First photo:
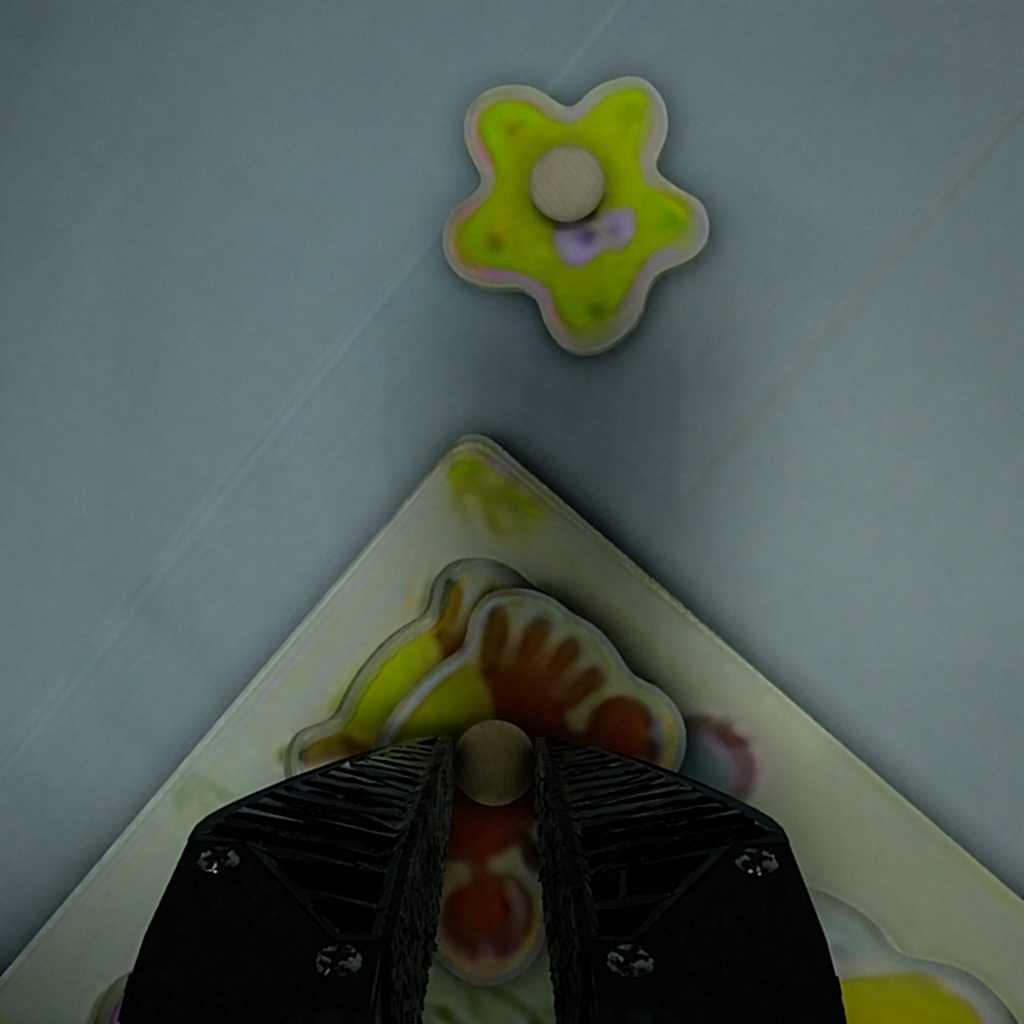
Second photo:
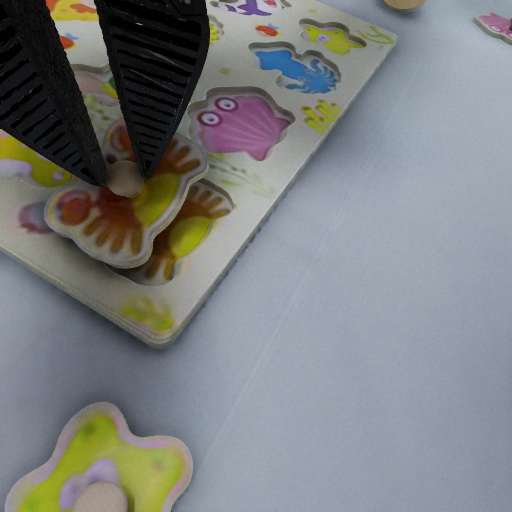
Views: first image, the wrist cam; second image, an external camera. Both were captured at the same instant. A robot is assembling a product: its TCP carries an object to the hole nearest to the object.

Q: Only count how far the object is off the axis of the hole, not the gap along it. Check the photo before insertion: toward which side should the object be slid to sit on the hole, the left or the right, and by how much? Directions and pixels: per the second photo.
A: The right, 9.7 mm
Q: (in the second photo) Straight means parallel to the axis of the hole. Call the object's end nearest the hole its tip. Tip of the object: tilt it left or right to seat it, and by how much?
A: Left by 10°
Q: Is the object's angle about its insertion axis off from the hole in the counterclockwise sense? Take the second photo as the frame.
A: Yes.
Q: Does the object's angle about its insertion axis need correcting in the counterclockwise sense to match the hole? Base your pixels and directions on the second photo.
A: No.
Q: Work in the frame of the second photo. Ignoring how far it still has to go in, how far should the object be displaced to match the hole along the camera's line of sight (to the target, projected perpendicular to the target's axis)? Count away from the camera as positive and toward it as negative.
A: -5.2 mm
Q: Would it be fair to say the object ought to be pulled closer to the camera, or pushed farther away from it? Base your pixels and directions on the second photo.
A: pulled
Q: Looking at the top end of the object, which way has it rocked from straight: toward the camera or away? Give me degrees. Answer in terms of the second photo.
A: Toward the camera, 13°
